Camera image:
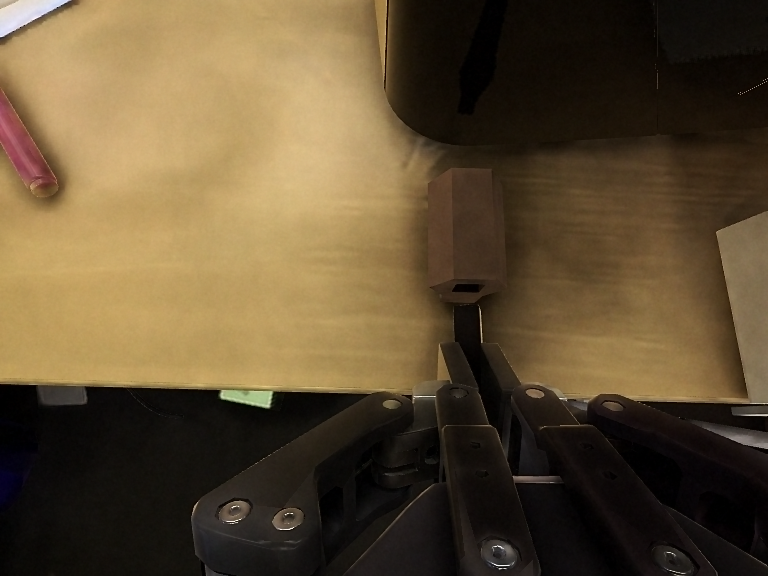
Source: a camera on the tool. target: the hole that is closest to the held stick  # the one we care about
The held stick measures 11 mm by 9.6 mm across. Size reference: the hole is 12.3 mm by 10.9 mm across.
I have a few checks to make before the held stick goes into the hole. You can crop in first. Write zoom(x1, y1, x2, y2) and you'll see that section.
zoom(400, 260, 510, 370)
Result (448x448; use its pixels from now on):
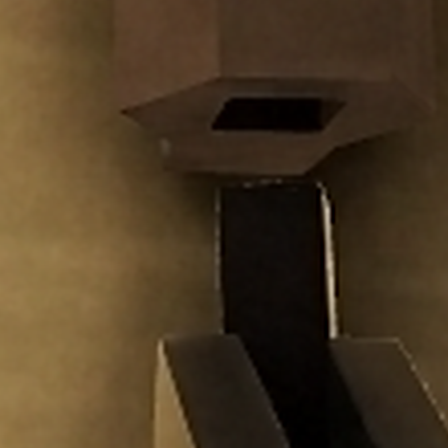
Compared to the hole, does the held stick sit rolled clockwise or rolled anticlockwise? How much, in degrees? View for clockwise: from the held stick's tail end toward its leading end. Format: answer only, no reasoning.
15.9° anticlockwise
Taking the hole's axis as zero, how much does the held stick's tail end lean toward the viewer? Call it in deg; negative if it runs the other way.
-0.6
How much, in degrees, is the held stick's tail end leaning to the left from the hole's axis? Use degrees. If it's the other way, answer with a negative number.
-1.1
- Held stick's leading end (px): (273,192)
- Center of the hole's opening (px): (276,115)
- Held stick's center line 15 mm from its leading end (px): (280,354)
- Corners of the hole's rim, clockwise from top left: (229,97), (349,99), (320,133), (208,130)
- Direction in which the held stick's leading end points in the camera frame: [0.00, -0.97, 0.25]
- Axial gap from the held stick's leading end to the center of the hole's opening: 7.3 mm
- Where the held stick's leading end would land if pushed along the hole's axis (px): (271,115)
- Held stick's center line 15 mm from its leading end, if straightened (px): (277,354)
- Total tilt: 1.3°
